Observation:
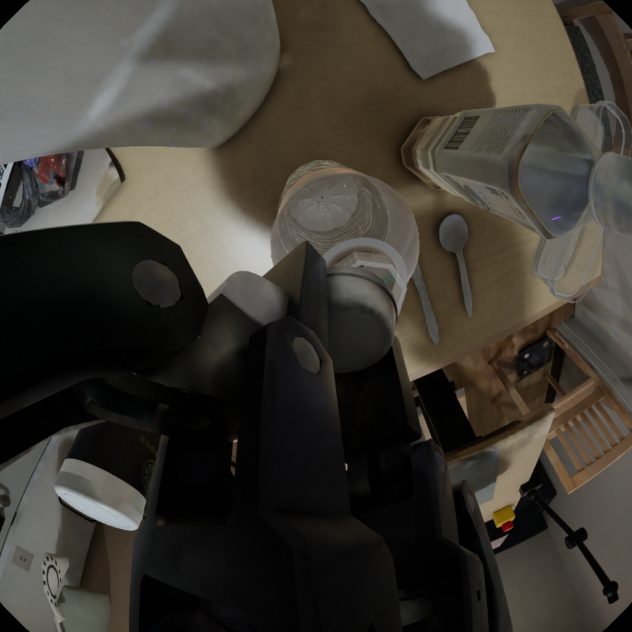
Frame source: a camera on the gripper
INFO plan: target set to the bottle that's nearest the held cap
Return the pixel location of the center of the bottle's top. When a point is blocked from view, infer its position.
[367, 298]

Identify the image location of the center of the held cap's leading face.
[341, 312]

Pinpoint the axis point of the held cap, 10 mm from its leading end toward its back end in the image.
[341, 337]

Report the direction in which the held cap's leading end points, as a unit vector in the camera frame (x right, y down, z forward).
[0.08, -0.64, 0.76]

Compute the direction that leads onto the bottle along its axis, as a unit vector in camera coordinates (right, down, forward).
[-0.05, -0.53, 0.85]

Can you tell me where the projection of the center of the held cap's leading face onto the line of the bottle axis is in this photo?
[370, 307]

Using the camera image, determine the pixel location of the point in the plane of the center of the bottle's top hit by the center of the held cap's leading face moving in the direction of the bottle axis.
[339, 303]

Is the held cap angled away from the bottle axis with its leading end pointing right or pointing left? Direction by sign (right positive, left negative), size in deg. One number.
10

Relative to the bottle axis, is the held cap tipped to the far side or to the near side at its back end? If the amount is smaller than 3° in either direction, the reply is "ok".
Far side
